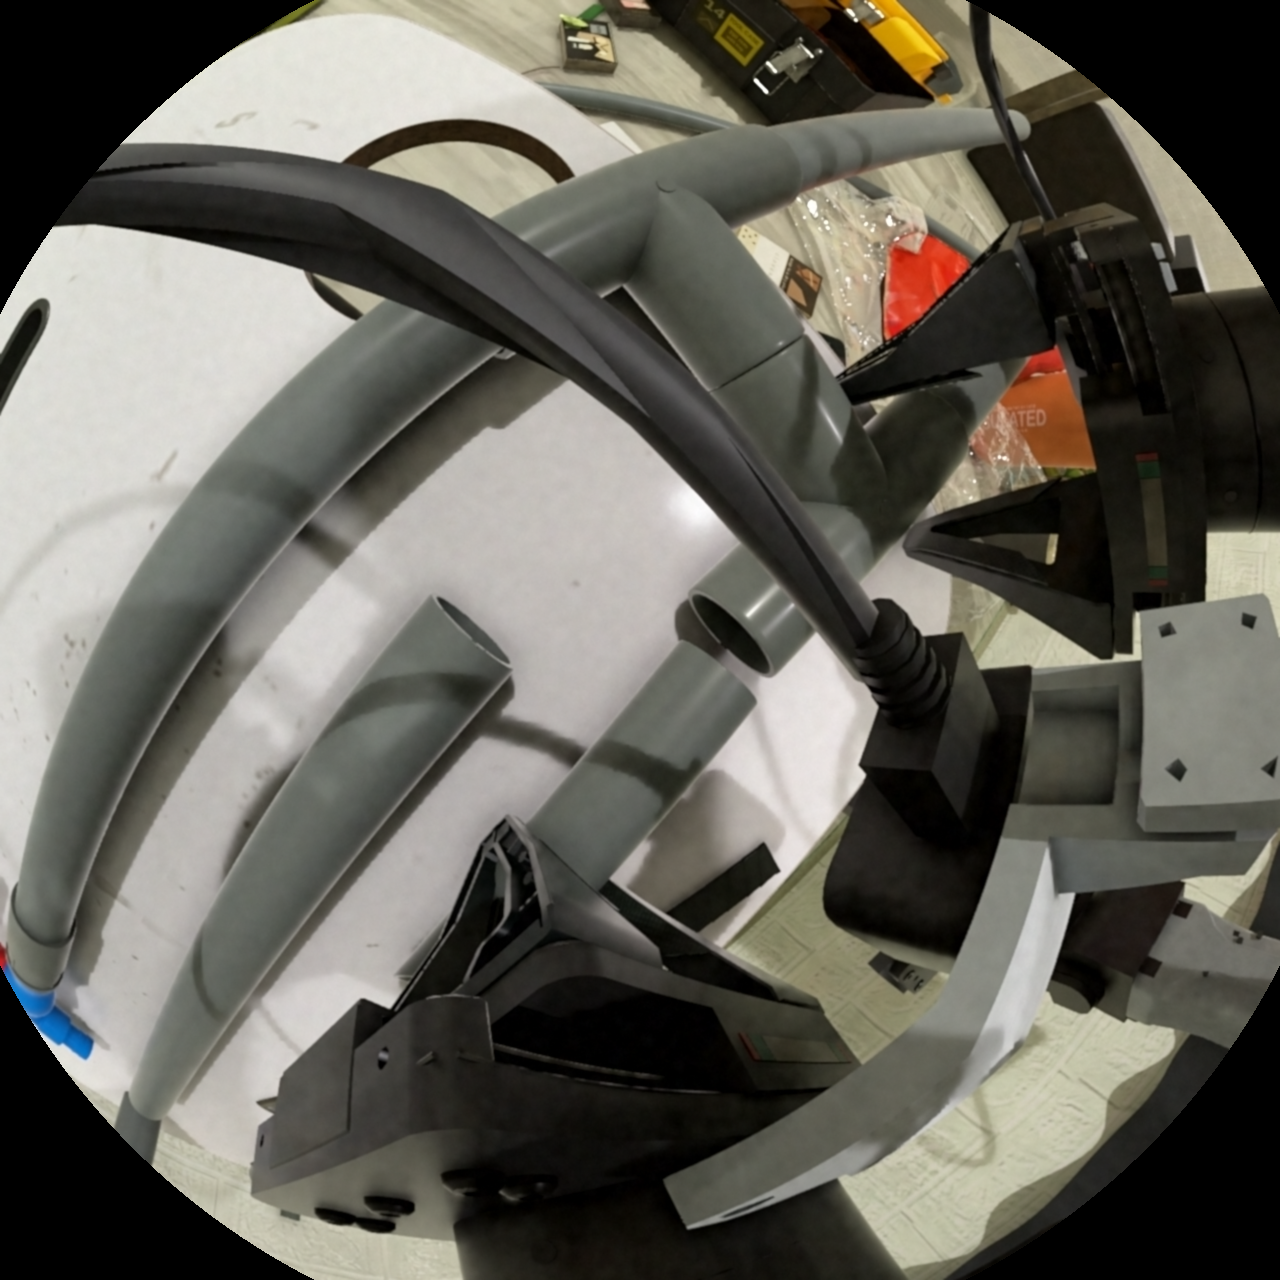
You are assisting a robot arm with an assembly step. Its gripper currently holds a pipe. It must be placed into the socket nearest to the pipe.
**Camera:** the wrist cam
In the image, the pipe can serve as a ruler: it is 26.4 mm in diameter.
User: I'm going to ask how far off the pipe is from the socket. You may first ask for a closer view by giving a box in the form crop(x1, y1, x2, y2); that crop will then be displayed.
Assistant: crop(460, 520, 860, 920)
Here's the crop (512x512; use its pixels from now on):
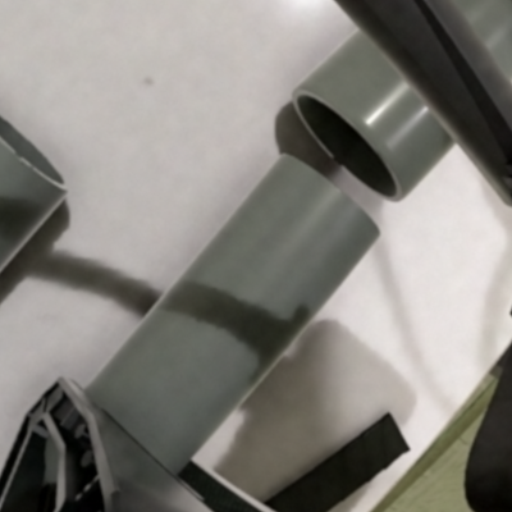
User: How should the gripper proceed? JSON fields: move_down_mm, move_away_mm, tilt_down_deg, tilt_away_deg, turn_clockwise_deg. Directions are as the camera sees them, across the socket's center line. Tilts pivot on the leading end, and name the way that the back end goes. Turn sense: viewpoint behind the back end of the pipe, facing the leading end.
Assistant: {"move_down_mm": -4.9, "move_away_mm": -1.7, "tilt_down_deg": -7, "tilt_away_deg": -2, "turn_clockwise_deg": 0}
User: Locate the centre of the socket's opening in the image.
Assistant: (346, 146)
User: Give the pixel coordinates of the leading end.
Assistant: (330, 194)
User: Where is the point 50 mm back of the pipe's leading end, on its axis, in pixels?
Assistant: (174, 382)
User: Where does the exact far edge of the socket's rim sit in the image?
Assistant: (336, 157)
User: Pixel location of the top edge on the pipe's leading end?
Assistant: (280, 154)
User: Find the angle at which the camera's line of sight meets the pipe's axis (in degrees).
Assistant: 82°
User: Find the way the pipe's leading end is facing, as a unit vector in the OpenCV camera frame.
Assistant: [0.64, -0.76, 0.10]
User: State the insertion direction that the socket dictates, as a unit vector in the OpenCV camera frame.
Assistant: [0.73, -0.68, 0.11]
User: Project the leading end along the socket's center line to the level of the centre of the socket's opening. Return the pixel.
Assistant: (361, 164)
